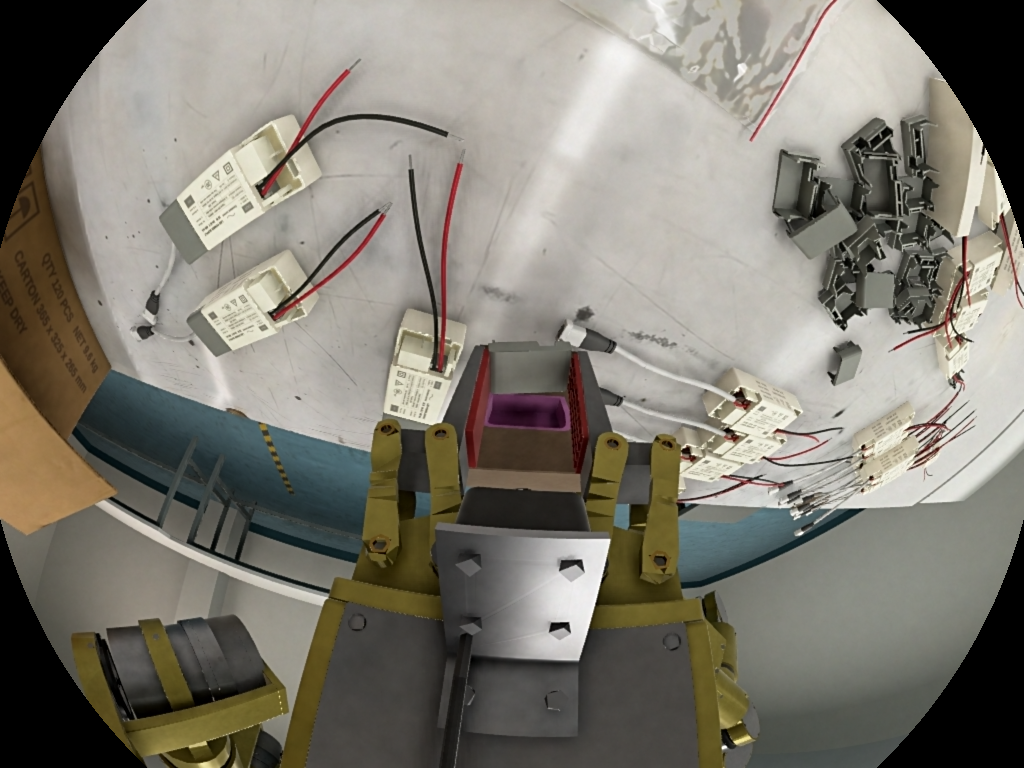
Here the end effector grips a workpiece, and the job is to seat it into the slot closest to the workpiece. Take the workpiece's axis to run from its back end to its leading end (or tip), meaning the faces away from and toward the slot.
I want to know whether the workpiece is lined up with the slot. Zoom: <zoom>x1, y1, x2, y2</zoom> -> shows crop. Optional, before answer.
<zoom>450, 300, 610, 460</zoom>
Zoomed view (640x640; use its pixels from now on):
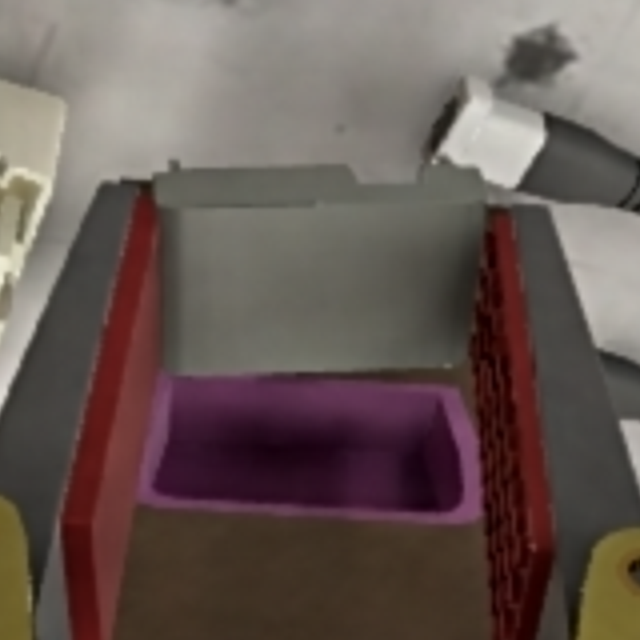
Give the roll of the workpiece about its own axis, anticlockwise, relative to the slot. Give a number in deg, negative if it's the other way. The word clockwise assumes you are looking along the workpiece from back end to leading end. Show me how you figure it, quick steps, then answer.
Across its leading end, its midline runs from [155, 337] to [460, 327]
Matched to the slot, that would run from [156, 329] to [462, 336]
So it's rolled about 5° anticlockwise
Answer: 5
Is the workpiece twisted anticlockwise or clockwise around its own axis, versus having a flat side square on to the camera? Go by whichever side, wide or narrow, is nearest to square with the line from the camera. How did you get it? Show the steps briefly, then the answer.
Across its leading end, its midline runs from [155, 337] to [460, 327]
Square to the camera, that would run from [156, 325] to [462, 340]
So it's rolled about 8° anticlockwise
Answer: anticlockwise
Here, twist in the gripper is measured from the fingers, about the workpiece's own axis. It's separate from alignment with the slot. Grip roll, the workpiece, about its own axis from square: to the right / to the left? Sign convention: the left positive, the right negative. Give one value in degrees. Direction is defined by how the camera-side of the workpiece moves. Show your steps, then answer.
Across its leading end, its midline runs from [155, 337] to [460, 327]
Square in the fingers, that would run from [156, 324] to [462, 340]
So it's rolled about 8° to the right
Answer: -8
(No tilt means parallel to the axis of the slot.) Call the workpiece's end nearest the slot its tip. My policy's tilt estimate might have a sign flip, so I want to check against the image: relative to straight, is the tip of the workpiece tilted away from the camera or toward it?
The tip is tilted toward the camera.
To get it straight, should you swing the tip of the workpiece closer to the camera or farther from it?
farther
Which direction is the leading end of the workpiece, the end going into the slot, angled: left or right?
right
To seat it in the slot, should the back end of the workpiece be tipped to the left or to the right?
right
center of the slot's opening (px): [306, 443]
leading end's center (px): [309, 332]
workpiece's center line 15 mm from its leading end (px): [314, 235]
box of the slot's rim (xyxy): [146, 377, 463, 513]
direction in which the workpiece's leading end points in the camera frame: [-0.02, 0.81, 0.59]
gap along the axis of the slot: 23.1 mm
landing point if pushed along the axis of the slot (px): [292, 441]
